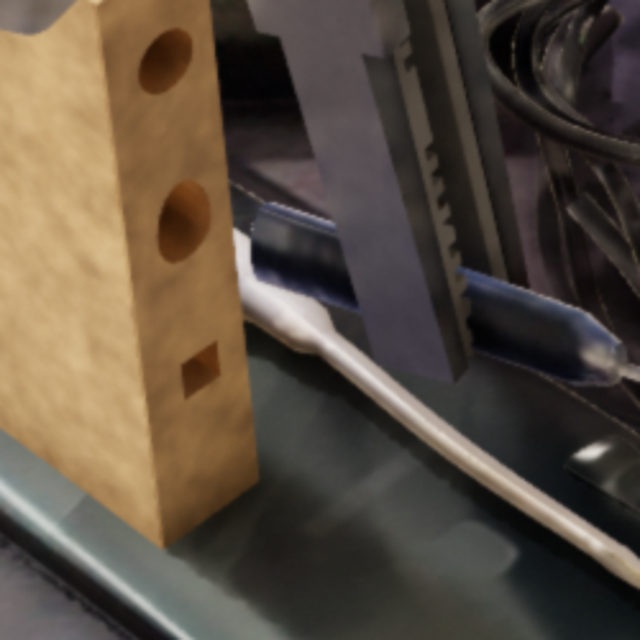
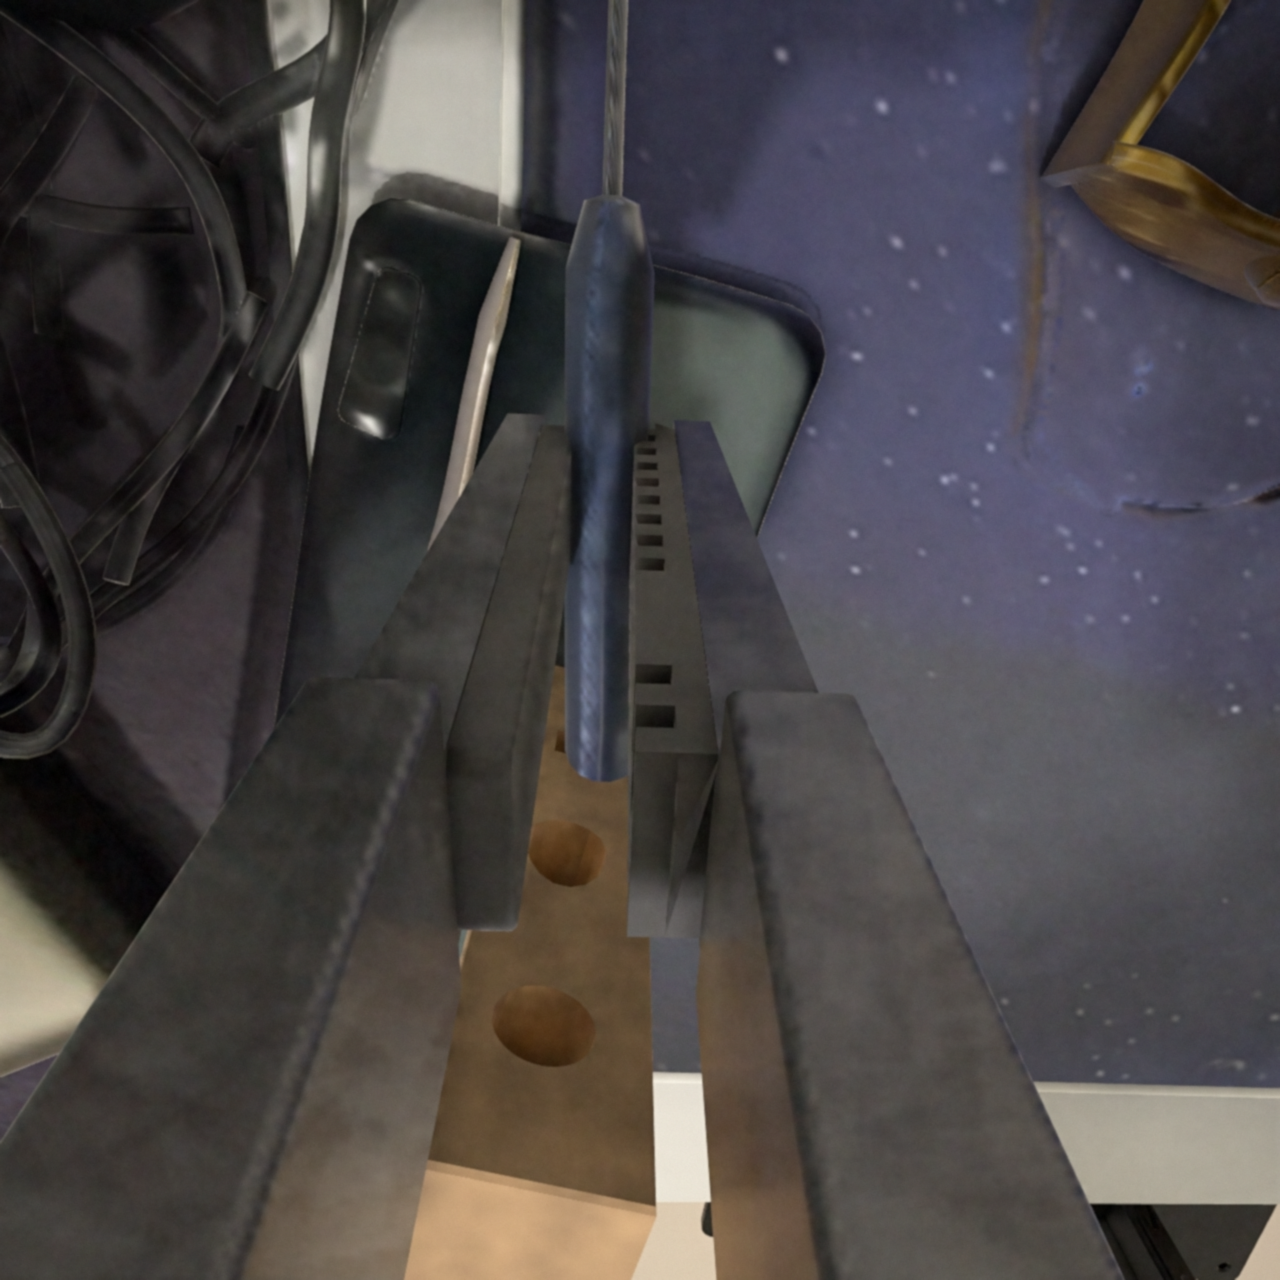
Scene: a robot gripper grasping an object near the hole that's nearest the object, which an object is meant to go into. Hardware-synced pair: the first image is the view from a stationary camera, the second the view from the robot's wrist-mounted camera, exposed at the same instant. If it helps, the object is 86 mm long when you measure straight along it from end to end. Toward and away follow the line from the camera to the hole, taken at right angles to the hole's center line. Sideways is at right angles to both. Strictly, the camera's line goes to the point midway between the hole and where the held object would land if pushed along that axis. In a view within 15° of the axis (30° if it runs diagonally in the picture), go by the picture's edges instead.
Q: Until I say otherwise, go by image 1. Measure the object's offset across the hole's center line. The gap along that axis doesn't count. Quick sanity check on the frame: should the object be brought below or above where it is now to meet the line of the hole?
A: Below

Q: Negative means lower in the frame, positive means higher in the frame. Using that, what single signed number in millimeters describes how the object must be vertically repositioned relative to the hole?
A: -3.8 mm

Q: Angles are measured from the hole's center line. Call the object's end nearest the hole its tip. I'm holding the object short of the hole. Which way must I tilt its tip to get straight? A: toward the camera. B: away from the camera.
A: B

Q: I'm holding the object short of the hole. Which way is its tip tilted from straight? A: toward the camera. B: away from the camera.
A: A

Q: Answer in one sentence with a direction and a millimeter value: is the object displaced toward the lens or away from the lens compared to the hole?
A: It is displaced 5.9 mm toward the lens.

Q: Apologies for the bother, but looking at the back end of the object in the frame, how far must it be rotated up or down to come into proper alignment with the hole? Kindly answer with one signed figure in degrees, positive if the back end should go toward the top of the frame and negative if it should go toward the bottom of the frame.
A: -13°

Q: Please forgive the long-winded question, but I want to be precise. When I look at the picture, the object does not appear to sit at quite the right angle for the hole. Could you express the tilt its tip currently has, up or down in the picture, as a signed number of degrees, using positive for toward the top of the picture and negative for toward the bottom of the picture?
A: -13°
